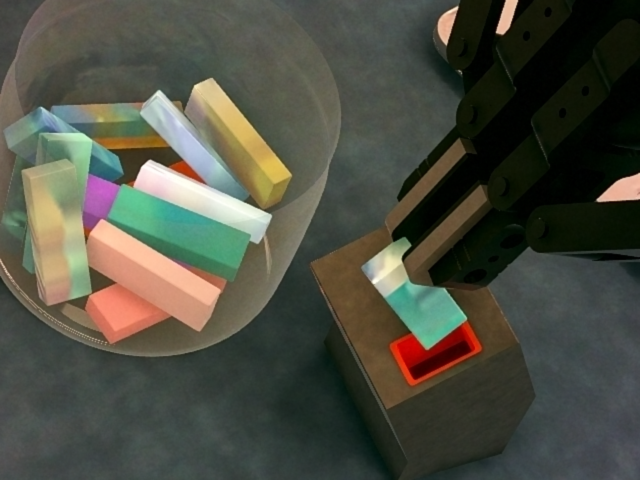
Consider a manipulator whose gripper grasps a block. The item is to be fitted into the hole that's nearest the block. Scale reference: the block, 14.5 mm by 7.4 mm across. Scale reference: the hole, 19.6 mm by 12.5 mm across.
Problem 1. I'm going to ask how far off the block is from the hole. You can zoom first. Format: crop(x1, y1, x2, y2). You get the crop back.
crop(390, 240, 560, 410)
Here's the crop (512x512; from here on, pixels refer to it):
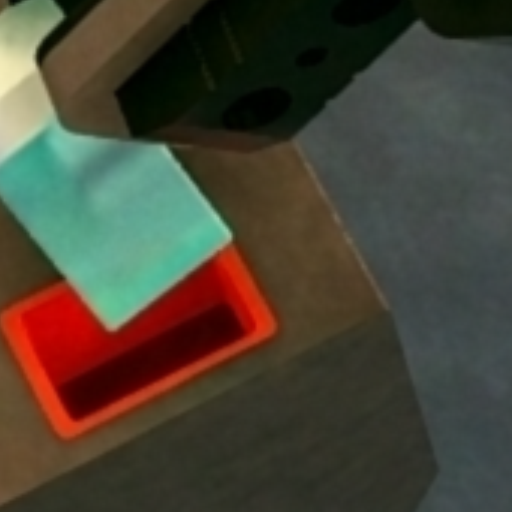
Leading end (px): (153, 260)
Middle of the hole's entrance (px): (137, 323)
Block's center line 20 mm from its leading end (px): (79, 166)
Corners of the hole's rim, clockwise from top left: (15, 316), (201, 222), (259, 329), (72, 424)
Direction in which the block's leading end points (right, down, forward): [0.37, 0.46, 0.81]
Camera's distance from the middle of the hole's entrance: 72.9 cm

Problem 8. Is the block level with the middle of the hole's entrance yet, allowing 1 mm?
No
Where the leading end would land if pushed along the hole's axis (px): (165, 293)

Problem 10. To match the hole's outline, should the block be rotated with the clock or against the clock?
with

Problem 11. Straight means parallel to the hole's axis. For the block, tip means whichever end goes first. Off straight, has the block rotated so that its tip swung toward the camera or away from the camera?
Toward the camera

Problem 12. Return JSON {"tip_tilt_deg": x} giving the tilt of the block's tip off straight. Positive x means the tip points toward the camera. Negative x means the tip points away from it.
{"tip_tilt_deg": 7}

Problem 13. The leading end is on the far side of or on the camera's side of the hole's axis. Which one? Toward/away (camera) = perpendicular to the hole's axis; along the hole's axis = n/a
Far side

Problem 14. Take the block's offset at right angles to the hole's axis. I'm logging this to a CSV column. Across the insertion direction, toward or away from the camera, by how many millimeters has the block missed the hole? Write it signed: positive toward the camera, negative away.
-1.9

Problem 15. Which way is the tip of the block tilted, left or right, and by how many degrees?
Right, 10 degrees
